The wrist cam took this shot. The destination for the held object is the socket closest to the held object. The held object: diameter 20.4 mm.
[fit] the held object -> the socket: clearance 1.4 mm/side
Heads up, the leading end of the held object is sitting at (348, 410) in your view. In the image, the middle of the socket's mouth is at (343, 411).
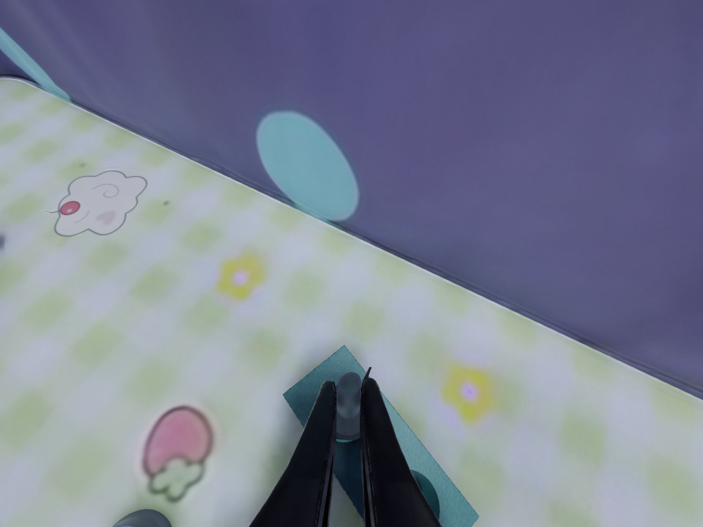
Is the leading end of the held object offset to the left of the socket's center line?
no

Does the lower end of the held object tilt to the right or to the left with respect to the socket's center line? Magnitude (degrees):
1 deg right

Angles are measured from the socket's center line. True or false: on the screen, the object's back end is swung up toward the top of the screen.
True

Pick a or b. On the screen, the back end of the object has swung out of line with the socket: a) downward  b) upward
b

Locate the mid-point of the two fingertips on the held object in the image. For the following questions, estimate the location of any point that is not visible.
(349, 390)

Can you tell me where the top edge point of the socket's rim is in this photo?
(344, 383)

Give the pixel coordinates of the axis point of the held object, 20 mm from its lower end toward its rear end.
(348, 401)

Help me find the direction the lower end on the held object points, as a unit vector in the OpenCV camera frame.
[-0.01, 0.57, 0.82]

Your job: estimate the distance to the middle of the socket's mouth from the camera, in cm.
14.7 cm

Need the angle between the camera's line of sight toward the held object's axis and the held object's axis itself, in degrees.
8

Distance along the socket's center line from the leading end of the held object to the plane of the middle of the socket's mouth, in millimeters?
Can't tell exactly from nearly end-on: probably 10 to 26 mm. A side view would settle it.

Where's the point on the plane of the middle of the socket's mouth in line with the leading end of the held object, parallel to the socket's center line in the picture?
(347, 412)
